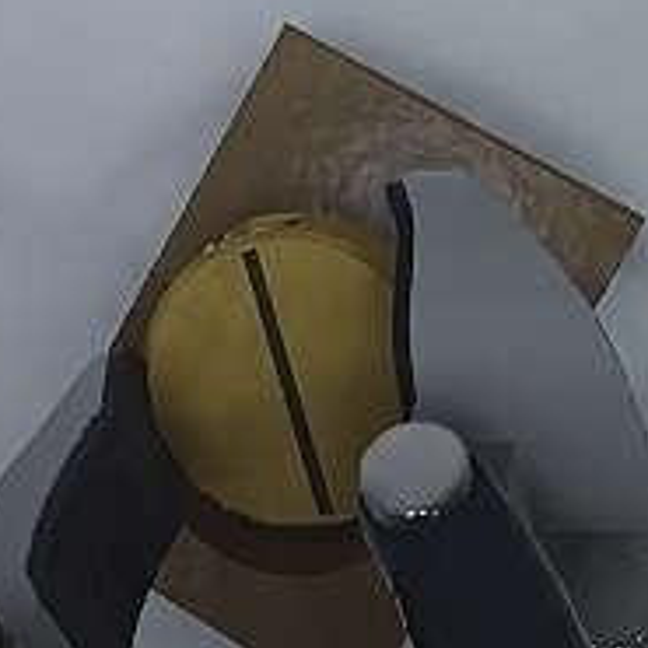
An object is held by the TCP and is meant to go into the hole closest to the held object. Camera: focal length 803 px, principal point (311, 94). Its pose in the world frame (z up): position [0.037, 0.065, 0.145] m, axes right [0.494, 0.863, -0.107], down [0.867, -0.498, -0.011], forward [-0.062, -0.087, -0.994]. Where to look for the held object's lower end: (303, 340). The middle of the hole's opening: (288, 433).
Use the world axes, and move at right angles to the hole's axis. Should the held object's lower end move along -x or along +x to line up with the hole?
+x

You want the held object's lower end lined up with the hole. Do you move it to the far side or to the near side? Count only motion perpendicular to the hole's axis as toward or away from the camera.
far side

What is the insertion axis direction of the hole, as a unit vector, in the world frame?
[0.00, 0.00, -1.00]

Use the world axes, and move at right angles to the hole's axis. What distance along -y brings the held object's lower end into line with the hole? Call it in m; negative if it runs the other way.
0.0117

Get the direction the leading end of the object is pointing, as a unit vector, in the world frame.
[-0.03, 0.04, -1.00]

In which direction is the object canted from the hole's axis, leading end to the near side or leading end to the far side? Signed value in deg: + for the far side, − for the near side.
-2.9

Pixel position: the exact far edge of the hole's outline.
(241, 565)

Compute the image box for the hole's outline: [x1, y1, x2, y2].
[150, 290, 432, 576]

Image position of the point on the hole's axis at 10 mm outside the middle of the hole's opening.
(279, 460)

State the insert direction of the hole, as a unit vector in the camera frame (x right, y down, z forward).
[0.11, 0.01, 0.99]

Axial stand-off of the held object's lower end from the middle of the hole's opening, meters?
0.0087 m

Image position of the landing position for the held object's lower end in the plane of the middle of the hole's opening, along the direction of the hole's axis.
(310, 324)
